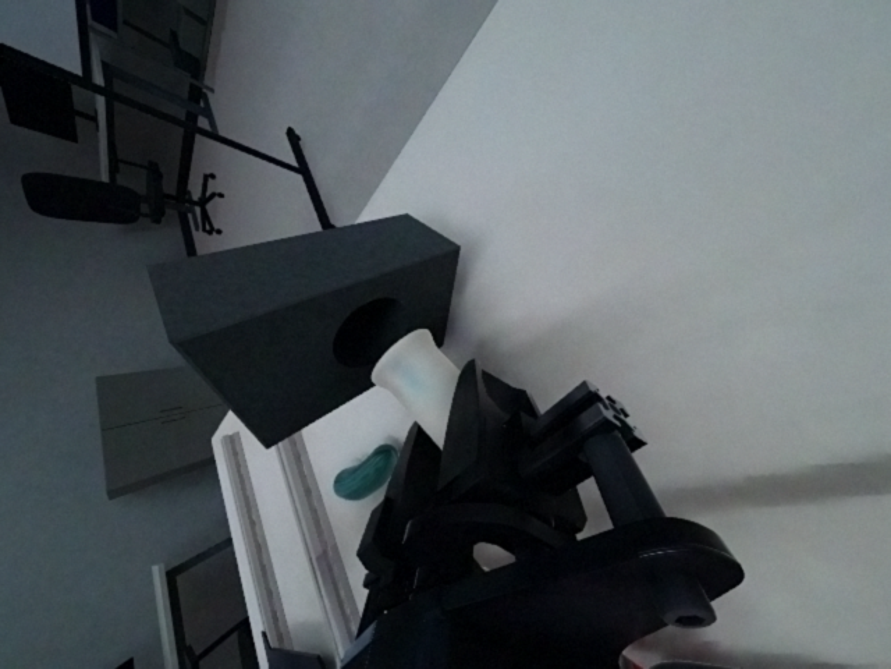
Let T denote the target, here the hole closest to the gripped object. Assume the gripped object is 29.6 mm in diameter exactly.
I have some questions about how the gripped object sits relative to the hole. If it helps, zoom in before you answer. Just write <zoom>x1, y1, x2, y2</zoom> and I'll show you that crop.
<zoom>280, 240, 460, 420</zoom>
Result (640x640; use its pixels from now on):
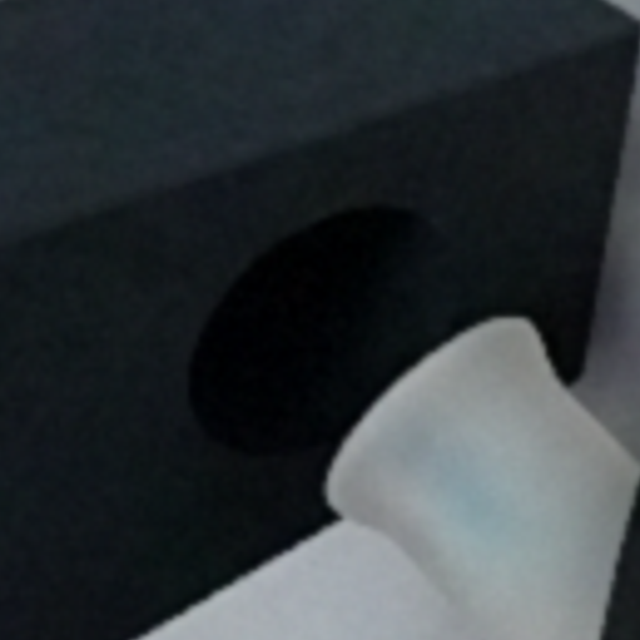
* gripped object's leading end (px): [431, 410]
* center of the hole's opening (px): [338, 338]
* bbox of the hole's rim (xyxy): [188, 206, 461, 456]
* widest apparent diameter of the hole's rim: 315 px
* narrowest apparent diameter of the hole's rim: 195 px
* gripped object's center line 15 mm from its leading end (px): [521, 506]
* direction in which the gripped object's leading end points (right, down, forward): [-0.69, -0.68, 0.25]
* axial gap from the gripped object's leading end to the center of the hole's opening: 9 mm
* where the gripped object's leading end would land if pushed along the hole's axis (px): [384, 361]
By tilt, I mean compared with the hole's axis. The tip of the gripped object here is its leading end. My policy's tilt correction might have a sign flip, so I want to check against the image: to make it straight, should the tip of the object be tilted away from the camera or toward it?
The tip should be tilted away from the camera.
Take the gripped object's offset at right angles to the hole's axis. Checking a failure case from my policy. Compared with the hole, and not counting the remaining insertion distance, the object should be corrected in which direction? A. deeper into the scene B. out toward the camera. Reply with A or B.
B
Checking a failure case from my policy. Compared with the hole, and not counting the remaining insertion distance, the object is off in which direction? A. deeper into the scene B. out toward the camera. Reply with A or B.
A
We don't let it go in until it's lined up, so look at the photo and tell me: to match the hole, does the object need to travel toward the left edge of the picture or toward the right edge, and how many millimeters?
Toward the left edge, 2 mm
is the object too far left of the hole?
no
